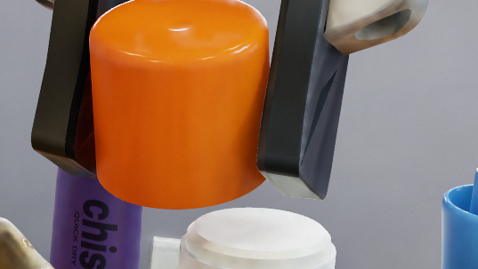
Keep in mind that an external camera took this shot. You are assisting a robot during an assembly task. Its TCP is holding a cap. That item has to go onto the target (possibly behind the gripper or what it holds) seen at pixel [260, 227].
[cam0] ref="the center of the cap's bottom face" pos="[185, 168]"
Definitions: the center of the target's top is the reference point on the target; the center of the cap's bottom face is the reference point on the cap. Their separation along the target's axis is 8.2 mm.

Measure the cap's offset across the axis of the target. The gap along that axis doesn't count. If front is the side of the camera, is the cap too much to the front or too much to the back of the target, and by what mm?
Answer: Too much to the back, 2.2 mm.
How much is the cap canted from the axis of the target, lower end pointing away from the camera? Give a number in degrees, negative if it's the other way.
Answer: 10
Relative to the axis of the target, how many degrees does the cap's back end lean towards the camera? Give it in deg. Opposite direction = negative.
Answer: 10
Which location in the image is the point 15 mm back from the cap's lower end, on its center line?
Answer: [179, 83]
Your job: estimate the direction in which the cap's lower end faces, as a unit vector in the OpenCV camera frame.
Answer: [0.02, 0.89, 0.45]
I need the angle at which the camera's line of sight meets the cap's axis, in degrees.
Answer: 63
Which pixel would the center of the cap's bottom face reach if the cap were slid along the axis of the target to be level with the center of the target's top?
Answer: [181, 218]
